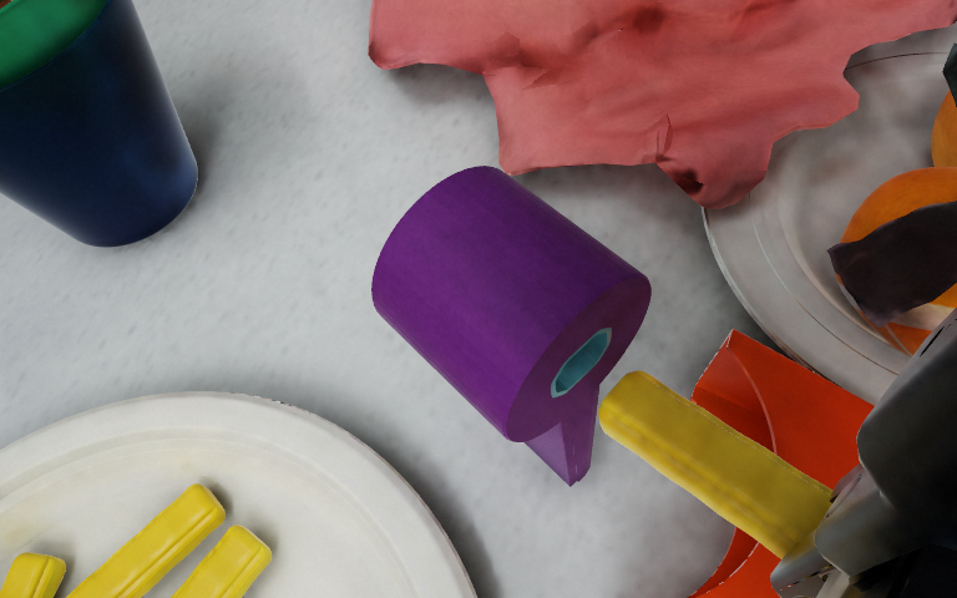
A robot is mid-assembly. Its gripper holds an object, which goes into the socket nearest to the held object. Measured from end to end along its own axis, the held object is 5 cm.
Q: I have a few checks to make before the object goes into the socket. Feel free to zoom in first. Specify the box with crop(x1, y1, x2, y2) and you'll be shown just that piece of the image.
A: crop(540, 208, 930, 598)
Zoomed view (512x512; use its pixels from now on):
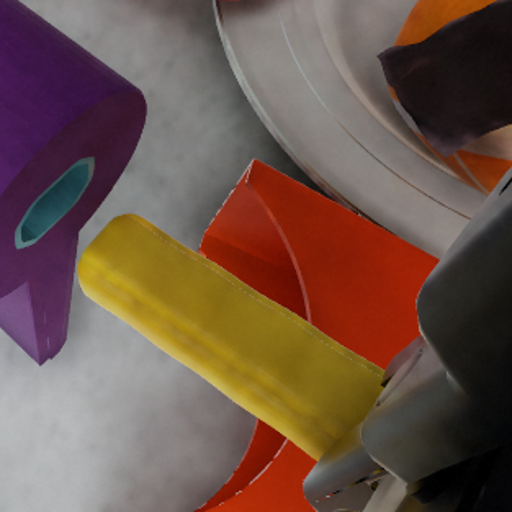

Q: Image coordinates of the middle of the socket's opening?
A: x=55, y=203

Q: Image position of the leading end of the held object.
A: x=98, y=245

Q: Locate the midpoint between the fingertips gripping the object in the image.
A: x=429, y=488

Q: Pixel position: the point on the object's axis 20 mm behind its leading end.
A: x=224, y=330

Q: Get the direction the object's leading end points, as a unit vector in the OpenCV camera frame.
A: [-0.69, -0.46, 0.56]

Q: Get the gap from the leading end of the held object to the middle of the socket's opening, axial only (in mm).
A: 8.0

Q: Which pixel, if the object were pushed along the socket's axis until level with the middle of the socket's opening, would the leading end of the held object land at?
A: x=56, y=209

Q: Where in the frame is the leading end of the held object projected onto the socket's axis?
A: x=98, y=239

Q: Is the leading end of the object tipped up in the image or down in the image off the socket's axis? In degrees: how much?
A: 6° down

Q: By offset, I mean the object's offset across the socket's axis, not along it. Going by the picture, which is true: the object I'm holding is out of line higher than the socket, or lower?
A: lower

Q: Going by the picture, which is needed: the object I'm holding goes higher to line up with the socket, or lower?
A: higher

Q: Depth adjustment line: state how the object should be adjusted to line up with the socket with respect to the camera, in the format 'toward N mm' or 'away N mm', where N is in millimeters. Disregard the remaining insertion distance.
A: toward 2.2 mm

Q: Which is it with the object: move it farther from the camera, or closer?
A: Move it closer to the camera, 2.2 mm.

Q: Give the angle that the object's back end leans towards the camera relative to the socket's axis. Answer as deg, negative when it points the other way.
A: +7
